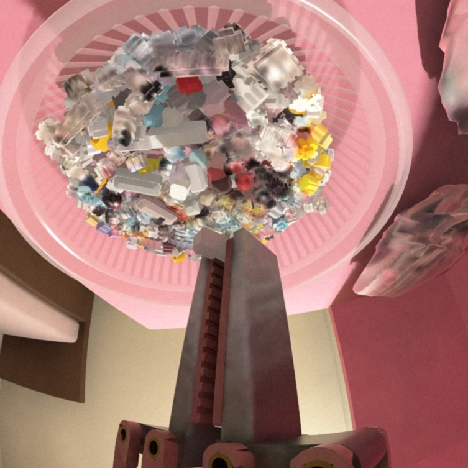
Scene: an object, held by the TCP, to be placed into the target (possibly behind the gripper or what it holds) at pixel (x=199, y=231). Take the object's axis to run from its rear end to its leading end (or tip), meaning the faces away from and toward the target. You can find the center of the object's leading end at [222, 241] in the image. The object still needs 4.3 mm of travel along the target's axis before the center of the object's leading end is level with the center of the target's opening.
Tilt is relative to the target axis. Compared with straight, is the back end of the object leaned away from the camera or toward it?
Toward the camera
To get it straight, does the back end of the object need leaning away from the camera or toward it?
Away from the camera
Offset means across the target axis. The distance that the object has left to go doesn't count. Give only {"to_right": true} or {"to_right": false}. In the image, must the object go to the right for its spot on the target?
{"to_right": false}
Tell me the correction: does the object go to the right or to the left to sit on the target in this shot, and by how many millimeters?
To the left, 8.0 millimeters
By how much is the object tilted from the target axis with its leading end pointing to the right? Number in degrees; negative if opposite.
4
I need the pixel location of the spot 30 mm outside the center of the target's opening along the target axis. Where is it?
[200, 312]
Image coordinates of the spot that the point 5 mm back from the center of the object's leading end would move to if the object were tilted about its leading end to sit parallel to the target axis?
[222, 253]
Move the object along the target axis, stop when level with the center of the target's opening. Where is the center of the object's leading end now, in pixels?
[221, 231]
